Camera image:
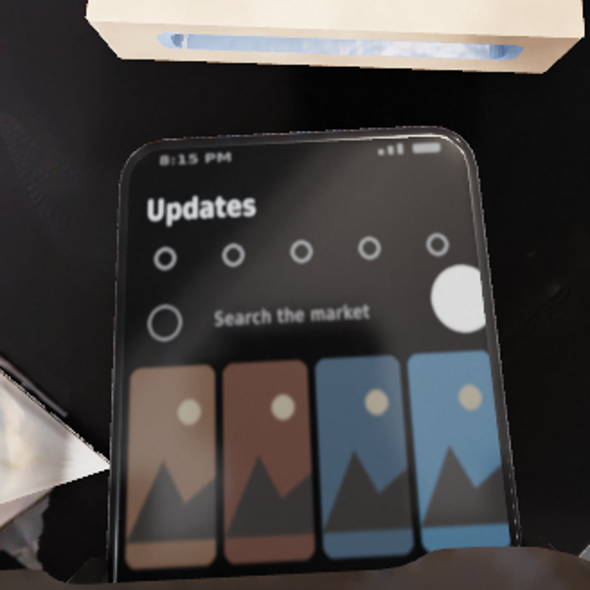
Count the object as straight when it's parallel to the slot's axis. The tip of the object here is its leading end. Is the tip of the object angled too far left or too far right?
Too far left
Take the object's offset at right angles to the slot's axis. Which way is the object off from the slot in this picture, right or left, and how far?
Left, 8.7 mm
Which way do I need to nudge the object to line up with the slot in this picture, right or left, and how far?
Right, 8.7 mm
